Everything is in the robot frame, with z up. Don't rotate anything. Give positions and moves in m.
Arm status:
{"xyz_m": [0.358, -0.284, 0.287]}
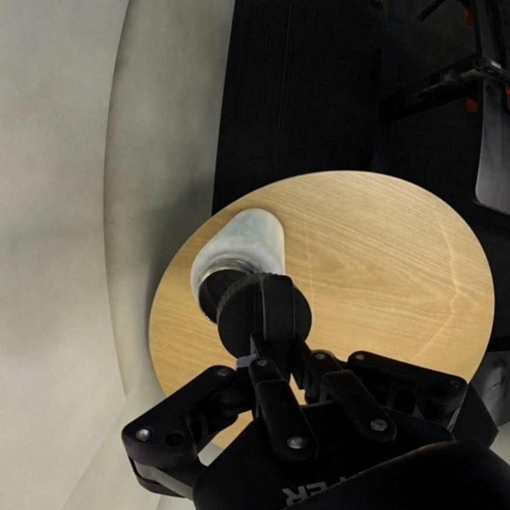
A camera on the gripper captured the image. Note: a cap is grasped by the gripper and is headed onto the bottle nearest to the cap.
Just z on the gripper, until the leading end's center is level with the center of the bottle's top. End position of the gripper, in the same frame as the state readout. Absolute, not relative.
[0.358, -0.284, 0.276]
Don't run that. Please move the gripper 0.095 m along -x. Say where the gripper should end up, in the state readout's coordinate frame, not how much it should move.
[0.263, -0.284, 0.287]
